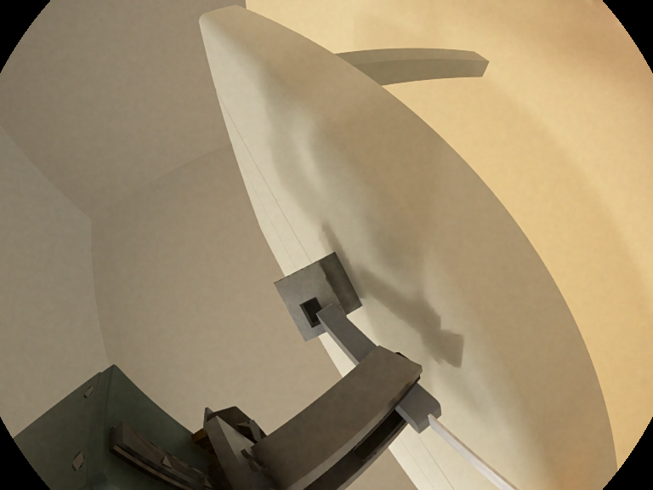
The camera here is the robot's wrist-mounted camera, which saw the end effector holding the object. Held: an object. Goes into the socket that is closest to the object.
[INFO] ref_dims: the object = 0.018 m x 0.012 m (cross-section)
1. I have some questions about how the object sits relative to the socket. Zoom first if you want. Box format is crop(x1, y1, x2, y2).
crop(270, 260, 380, 370)
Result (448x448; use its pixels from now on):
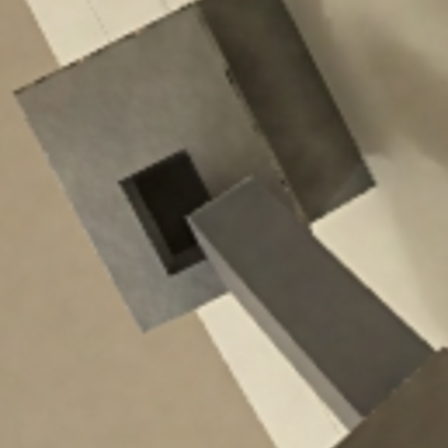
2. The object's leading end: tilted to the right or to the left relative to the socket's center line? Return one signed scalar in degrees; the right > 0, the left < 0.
-24
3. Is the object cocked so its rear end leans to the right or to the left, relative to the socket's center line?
right
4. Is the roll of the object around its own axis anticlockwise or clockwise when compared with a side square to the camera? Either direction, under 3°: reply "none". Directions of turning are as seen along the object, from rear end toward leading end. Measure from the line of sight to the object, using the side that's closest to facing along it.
clockwise
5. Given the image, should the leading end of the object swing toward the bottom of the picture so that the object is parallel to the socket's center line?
yes
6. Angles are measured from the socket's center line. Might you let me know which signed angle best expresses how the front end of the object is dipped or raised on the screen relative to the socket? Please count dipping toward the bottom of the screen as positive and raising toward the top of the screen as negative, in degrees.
-16°
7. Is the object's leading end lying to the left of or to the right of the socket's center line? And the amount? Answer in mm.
right, 8.9 mm
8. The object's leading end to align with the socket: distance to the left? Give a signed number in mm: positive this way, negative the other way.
+8.9
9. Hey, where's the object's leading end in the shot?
(230, 224)
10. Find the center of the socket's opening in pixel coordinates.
(177, 213)
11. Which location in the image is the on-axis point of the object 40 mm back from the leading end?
(356, 359)
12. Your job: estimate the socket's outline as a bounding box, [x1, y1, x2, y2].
[118, 148, 236, 277]
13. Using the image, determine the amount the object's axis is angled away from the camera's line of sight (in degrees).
38°
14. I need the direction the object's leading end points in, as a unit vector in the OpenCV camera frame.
[-0.41, -0.23, 0.88]
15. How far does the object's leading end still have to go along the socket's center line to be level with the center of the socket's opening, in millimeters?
Unclear from nearly end-on: roughly 0 to 13 mm. A look from the side would settle it.
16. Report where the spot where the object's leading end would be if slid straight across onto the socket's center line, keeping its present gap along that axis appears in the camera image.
(175, 220)
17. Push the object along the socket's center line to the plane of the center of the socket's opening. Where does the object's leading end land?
(230, 217)
